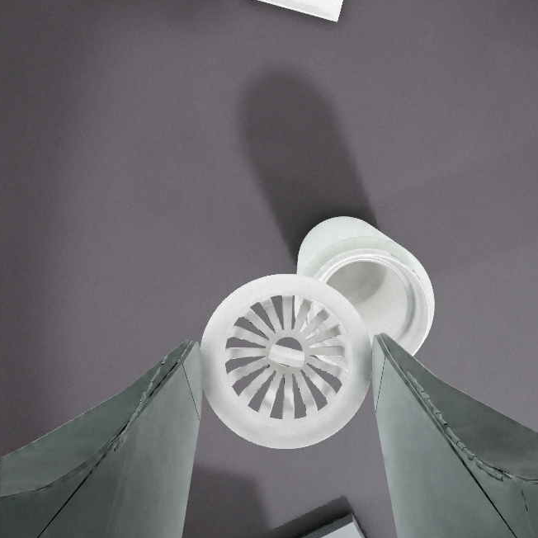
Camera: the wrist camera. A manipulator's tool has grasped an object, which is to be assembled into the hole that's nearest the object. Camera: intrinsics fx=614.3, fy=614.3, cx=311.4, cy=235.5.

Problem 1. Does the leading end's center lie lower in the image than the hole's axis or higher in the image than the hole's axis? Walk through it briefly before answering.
Leading end at (287, 351), hole at (368, 314)
Gap along the axis ≈ 80.4 mm
Pushed straight in, it lands at (293, 295)
Its miss has a component of 19.3 px up in the image
Scale that way ≈ 2.45 px/mm
Offset = 19.3 / 2.45 = 7.9 mm
=> Higher

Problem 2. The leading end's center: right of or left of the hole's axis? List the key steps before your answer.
Leading end at (287, 351), hole at (368, 314)
Gap along the axis ≈ 80.4 mm
Pushed straight in, it lands at (293, 295)
Its miss has a component of 75.2 px left
Scale that way ≈ 2.48 px/mm
Offset = 75.2 / 2.48 = 30.3 mm
=> Left

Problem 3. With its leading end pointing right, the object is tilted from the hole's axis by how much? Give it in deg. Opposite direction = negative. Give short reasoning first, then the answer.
Leading end at (287, 351)
10 mm back along its center line: (286, 356)
If it were straight, that would be at (286, 362)
The difference has a component of 0.2 px left
At about 3.92 px/mm, that's 0.2 / 3.92 = 0.1 mm
Its tail end leans asin(0.1 / 10) = 1° that way, so its leading end points right
=> +1

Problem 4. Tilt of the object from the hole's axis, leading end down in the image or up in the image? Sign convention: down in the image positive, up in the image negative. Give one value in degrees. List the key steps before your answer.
Leading end at (287, 351)
10 mm back along its center line: (286, 356)
If it were straight, that would be at (286, 362)
The difference has a component of 5.1 px up in the image
At about 3.83 px/mm, that's 5.1 / 3.83 = 1.3 mm
Its tail end leans asin(1.3 / 10) = 7° that way, so its leading end points down in the image
=> +7
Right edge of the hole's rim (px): (427, 314)
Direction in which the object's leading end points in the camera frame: [-0.01, 0.04, 1.00]
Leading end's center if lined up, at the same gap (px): (399, 379)
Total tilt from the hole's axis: 8°
